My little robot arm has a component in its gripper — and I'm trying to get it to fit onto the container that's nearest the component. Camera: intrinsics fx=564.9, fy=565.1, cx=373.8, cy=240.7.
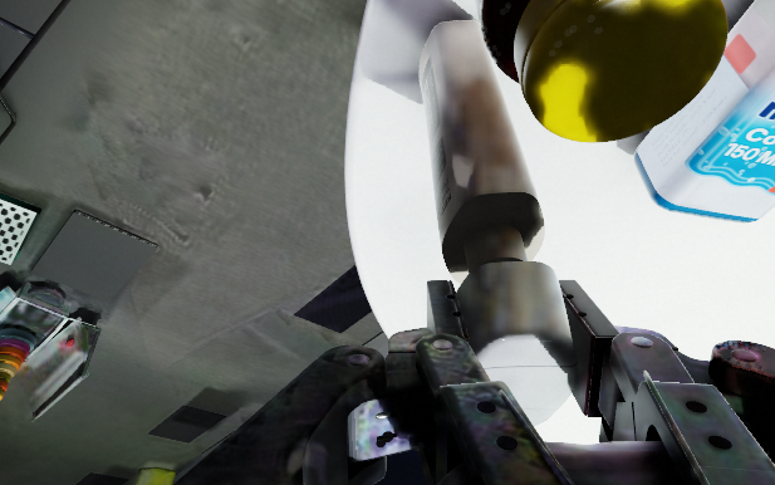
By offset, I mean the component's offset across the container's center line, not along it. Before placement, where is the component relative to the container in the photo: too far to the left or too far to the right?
It's too far to the left.
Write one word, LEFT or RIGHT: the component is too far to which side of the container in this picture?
LEFT
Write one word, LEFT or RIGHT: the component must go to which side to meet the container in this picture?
RIGHT
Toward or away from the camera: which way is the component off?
Toward the camera
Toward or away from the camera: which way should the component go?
Away from the camera
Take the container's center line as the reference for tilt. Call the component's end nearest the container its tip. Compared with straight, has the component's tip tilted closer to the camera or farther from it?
Farther from the camera.
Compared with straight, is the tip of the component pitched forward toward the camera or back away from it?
The tip is pitched back away from the camera.
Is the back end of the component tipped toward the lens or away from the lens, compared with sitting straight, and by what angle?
Toward the lens, 5°
